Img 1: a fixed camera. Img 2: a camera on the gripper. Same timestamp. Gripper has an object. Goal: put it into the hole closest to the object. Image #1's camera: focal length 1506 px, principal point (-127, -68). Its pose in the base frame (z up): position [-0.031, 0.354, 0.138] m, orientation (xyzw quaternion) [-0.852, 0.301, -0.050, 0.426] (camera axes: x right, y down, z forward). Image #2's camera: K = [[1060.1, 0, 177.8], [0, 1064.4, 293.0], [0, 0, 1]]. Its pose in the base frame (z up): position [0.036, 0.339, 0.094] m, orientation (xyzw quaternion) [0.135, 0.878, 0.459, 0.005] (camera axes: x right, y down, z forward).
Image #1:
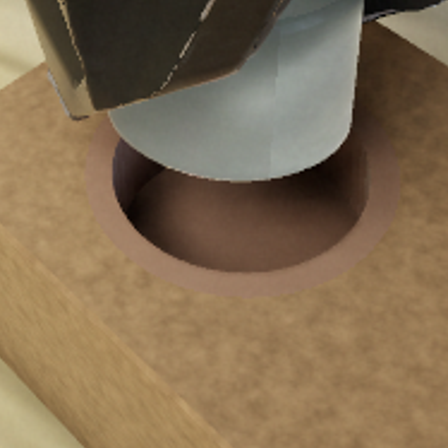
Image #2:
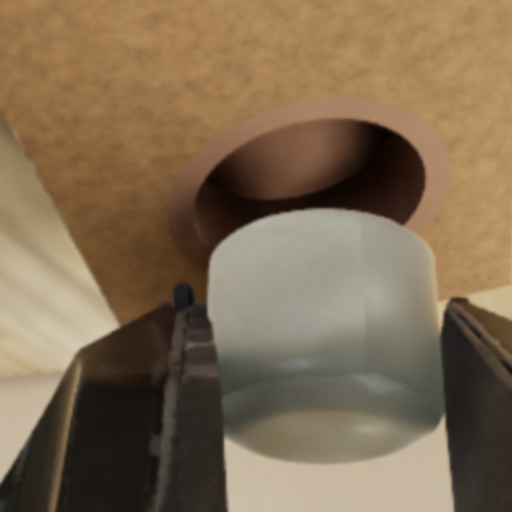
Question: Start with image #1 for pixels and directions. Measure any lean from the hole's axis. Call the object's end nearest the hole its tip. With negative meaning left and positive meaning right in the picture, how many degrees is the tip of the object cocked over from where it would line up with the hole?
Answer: -4°
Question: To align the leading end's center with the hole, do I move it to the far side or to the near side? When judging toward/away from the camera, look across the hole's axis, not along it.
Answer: near side
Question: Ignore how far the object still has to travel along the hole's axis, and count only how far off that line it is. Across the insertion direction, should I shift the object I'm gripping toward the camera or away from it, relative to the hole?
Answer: I should shift it toward the camera.
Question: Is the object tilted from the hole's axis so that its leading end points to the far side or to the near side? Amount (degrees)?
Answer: near side, 12°
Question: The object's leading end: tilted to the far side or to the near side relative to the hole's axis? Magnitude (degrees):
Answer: near side, 12°
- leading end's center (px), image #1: (226, 110)
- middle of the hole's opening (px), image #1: (238, 169)
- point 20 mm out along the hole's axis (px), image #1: (234, 14)
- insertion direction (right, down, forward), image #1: [0.17, 0.76, 0.63]
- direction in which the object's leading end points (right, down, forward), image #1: [0.07, 0.87, 0.48]
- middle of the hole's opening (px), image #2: (309, 202)
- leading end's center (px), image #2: (320, 265)
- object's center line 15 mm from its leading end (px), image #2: (322, 408)
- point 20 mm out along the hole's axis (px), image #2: (350, 373)
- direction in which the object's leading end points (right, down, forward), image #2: [0.05, -0.89, 0.46]
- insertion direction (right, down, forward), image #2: [-0.11, -0.81, 0.58]
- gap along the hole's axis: 6.5 mm
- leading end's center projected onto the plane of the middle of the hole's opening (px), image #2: (308, 214)
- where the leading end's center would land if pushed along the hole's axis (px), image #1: (228, 157)
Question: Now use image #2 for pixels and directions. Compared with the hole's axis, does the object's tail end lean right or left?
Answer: left
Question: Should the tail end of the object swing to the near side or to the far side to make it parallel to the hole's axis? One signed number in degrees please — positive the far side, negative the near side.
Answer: -6
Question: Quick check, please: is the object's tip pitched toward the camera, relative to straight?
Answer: Yes
